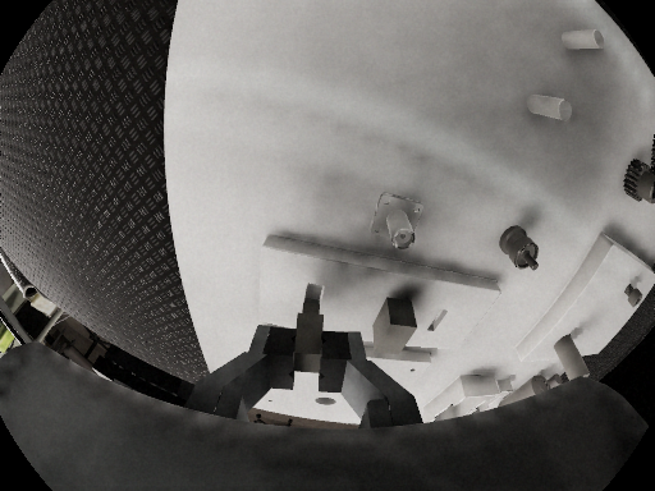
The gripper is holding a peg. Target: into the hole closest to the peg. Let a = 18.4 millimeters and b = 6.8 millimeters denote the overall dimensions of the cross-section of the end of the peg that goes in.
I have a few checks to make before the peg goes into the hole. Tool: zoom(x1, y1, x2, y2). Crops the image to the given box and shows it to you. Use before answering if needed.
zoom(240, 270, 390, 420)
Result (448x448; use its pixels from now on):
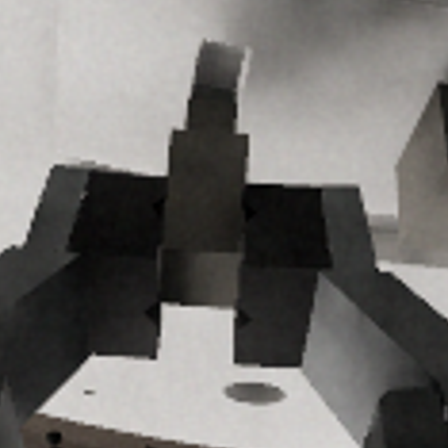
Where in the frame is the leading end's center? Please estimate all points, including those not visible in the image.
(209, 153)
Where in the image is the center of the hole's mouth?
(216, 90)
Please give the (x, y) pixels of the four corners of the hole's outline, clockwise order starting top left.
(200, 39), (252, 49), (230, 135), (184, 126)
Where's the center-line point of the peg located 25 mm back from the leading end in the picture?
(199, 276)
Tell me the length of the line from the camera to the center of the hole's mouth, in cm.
11.7 cm
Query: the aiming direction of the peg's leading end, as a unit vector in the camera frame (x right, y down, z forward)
[-0.01, -0.33, 0.94]
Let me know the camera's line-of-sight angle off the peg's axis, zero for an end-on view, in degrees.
36°
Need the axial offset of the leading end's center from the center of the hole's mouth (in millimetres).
11.3 mm
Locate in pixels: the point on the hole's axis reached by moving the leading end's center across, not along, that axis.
(206, 146)
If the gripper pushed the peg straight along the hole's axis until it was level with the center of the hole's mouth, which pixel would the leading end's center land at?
(218, 98)
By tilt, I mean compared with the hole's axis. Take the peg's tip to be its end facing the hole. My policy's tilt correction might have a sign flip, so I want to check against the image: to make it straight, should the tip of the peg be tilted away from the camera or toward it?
The tip should be tilted toward the camera.
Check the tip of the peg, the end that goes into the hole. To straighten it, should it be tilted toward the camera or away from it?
Toward the camera
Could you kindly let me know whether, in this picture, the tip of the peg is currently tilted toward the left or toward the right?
The tip is tilted toward the left.
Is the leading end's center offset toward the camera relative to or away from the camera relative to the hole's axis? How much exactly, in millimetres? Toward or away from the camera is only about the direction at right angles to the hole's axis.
Away, 1.7 mm
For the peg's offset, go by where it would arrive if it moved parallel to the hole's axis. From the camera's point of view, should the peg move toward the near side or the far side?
Toward the near side.
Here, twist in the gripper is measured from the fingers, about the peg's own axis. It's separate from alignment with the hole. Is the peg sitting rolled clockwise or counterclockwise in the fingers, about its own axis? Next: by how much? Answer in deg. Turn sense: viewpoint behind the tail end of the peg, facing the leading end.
0°
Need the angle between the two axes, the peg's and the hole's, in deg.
15°
